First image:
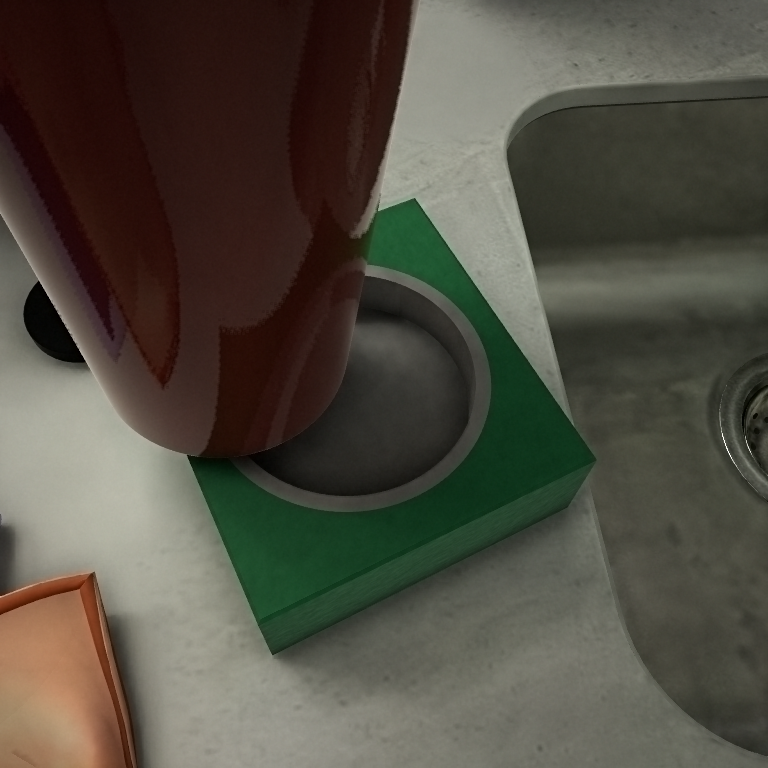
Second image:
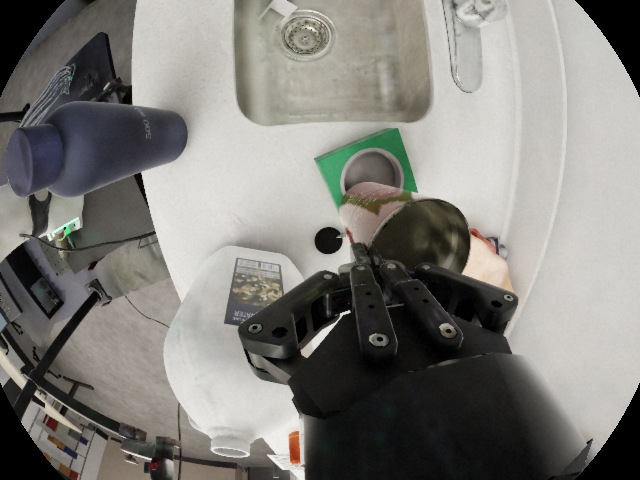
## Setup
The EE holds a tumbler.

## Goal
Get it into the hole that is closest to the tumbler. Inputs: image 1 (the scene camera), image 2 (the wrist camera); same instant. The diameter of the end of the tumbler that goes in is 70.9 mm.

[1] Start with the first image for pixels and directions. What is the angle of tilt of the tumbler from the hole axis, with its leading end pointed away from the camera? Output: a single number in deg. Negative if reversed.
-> -1

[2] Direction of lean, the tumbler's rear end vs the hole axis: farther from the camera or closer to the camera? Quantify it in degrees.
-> 1 deg farther

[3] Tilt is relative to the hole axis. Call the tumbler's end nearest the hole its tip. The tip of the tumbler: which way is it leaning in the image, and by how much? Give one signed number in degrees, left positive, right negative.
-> 4°

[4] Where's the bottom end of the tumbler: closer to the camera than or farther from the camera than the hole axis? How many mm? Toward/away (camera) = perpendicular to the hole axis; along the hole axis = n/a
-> 12.4 mm farther
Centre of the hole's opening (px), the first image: (348, 376)
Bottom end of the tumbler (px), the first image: (225, 350)
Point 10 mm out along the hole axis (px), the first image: (347, 357)
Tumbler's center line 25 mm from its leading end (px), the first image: (217, 296)
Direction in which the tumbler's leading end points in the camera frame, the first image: [-0.08, 0.52, 0.85]
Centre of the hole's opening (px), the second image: (373, 181)
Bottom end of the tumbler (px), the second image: (366, 209)
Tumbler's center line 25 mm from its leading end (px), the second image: (373, 215)
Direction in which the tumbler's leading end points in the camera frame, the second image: [-0.11, -0.36, 0.93]
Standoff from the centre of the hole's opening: 3.2 mm
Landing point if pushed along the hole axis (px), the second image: (365, 209)
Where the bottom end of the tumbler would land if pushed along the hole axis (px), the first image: (227, 356)

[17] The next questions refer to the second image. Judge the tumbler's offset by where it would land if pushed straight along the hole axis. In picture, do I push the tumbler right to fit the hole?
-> Yes

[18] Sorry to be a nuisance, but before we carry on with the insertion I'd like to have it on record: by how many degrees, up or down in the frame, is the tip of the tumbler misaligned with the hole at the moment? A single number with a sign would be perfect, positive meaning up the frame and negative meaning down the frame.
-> -3°

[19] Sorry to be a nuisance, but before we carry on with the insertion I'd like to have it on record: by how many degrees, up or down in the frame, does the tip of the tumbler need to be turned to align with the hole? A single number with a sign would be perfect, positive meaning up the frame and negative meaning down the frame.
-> +3°
